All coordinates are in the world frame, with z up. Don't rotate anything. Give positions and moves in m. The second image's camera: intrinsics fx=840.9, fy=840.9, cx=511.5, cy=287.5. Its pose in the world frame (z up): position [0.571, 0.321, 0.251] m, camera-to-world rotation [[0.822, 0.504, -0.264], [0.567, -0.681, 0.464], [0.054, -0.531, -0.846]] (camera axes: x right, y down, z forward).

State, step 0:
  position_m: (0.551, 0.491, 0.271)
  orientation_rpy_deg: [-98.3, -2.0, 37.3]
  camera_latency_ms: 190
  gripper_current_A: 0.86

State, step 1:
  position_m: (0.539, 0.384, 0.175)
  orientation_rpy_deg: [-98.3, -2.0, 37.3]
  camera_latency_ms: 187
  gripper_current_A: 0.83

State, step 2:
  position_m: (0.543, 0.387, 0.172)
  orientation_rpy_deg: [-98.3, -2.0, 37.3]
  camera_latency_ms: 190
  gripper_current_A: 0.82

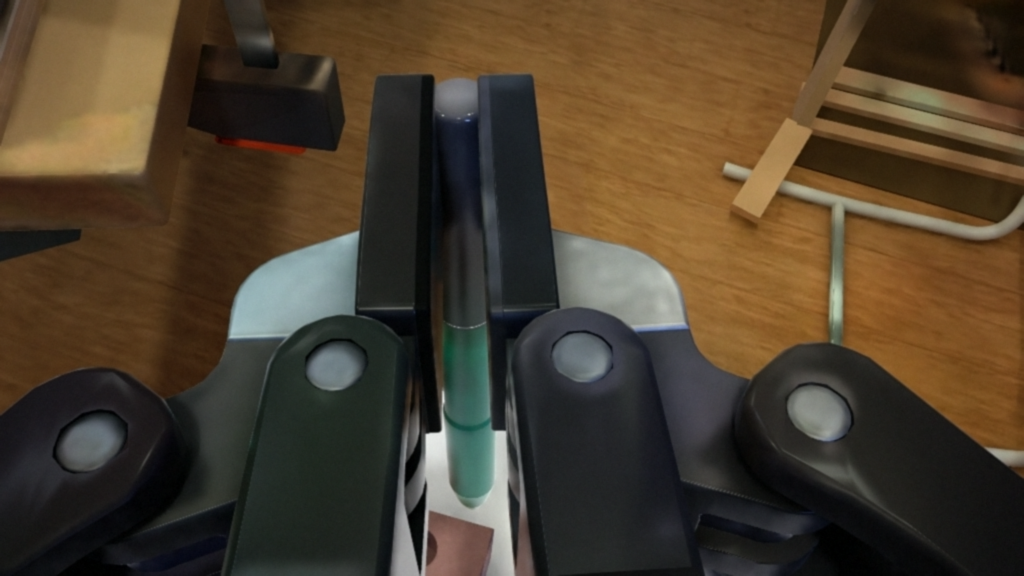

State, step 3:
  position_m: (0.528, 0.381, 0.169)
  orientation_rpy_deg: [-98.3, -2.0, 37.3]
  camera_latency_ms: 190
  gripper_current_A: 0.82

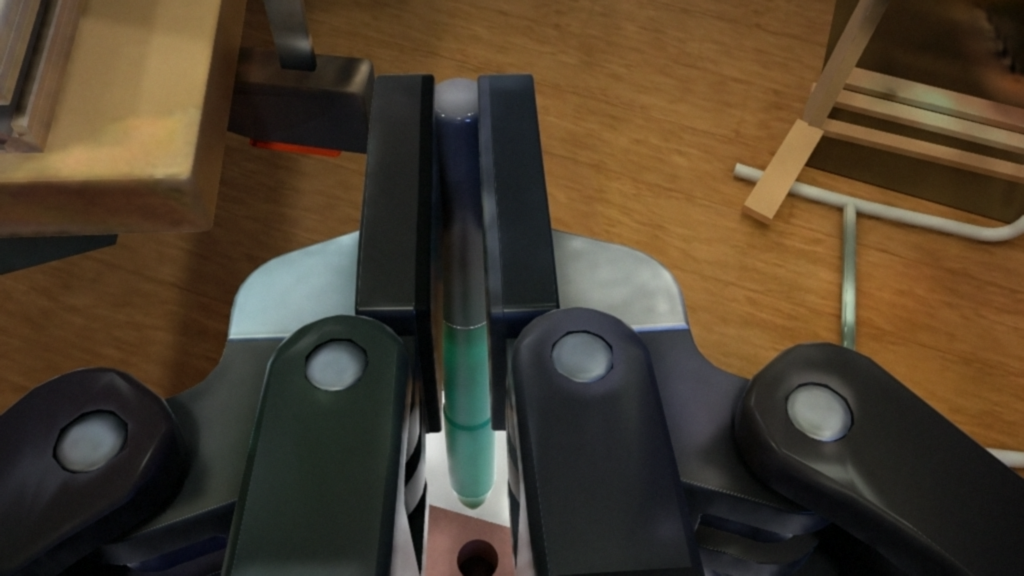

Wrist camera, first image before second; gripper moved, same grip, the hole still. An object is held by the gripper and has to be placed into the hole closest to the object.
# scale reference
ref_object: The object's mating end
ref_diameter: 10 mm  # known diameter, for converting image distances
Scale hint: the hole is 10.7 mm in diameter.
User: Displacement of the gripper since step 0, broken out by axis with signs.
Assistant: (-0.023, -0.110, -0.102)
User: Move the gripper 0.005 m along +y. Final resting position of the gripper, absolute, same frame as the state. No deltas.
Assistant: (0.528, 0.386, 0.169)
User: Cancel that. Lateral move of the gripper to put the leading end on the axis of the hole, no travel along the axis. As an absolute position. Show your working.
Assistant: Now at (0.528, 0.381, 0.169)
Move by (0.004, -0.002, 0.000)
x: 0.528 + 0.004 = 0.532
y: 0.381 - 0.002 = 0.379
z: 0.169 + 0.000 = 0.169
Answer: (0.532, 0.379, 0.169)
